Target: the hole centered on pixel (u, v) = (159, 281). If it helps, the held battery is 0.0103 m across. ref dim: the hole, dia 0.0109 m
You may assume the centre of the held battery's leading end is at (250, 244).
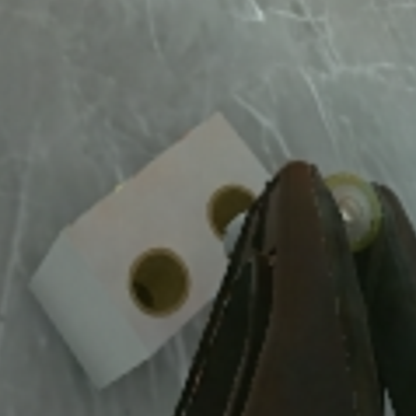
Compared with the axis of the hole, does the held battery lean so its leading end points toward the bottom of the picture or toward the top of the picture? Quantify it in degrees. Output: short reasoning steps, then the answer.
Leading end at (250, 244)
30 mm back along its center line: (312, 223)
If it were straight, that would be at (314, 193)
The difference has a component of 29.2 px toward the bottom of the picture
At about 6.88 px/mm, that's 29.2 / 6.88 = 4.2 mm
Its tail end leans asin(4.2 / 30) = 8° that way, so its leading end points toward the top of the picture
=> Up, 8 degrees
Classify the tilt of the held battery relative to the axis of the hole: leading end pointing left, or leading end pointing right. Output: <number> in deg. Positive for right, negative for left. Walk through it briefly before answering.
Leading end at (250, 244)
30 mm back along its center line: (312, 223)
If it were straight, that would be at (314, 193)
The difference has a component of 2.0 px left
At about 6.25 px/mm, that's 2.0 / 6.25 = 0.3 mm
Its tail end leans asin(0.3 / 30) = 1° that way, so its leading end points right
=> 1
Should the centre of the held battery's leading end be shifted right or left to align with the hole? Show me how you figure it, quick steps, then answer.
Leading end at (250, 244), hole at (159, 281)
Gap along the axis ≈ 33.1 mm
Pushed straight in, it lands at (197, 285)
Its miss has a component of 38.5 px right
Scale that way ≈ 4.78 px/mm
Offset = 38.5 / 4.78 = 8.1 mm
=> Left
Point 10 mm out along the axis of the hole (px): (172, 270)
